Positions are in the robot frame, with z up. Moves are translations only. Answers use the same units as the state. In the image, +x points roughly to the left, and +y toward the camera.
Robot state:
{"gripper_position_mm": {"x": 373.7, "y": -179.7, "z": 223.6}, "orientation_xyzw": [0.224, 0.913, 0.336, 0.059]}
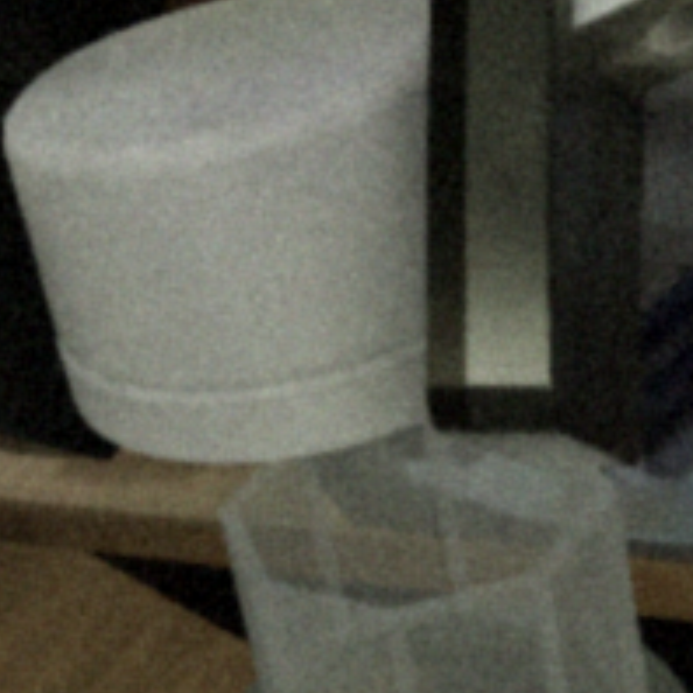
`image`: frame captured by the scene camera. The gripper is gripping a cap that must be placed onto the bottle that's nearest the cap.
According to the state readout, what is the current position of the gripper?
{"x": 373.7, "y": -179.7, "z": 223.6}
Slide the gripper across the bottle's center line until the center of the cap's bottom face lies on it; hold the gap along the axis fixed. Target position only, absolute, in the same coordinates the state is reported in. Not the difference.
{"x": 368.9, "y": -174.7, "z": 223.6}
